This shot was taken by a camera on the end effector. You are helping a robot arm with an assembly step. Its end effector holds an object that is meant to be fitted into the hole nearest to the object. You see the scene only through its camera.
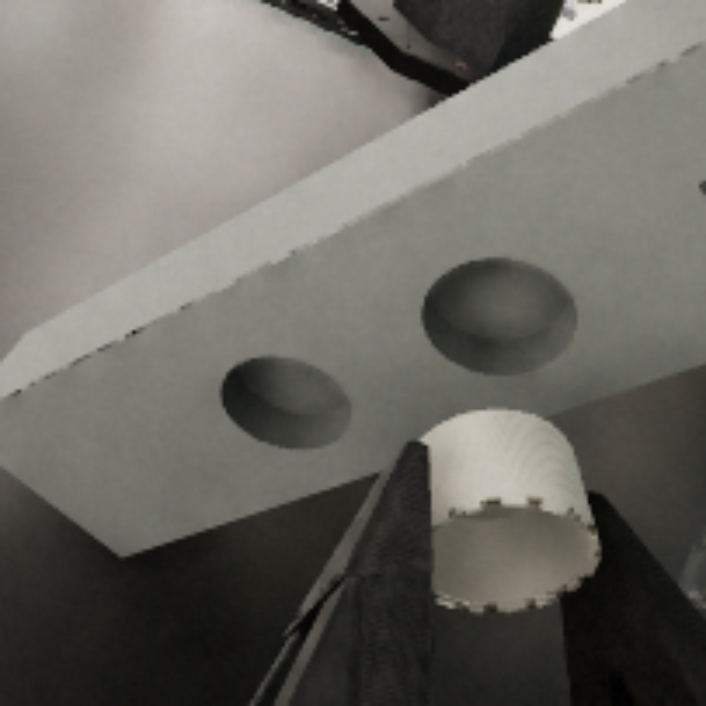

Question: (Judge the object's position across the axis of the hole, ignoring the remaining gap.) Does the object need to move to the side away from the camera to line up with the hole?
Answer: No

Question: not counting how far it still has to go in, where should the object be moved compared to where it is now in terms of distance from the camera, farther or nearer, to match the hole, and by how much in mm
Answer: nearer, 11.0 mm

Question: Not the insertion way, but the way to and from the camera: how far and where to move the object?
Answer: 11.0 mm closer to the camera

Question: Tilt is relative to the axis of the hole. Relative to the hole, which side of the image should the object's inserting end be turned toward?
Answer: Right

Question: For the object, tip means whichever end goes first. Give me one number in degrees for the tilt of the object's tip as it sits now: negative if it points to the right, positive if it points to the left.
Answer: +9°

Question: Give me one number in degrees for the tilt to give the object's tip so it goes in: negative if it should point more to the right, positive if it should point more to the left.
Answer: -9°
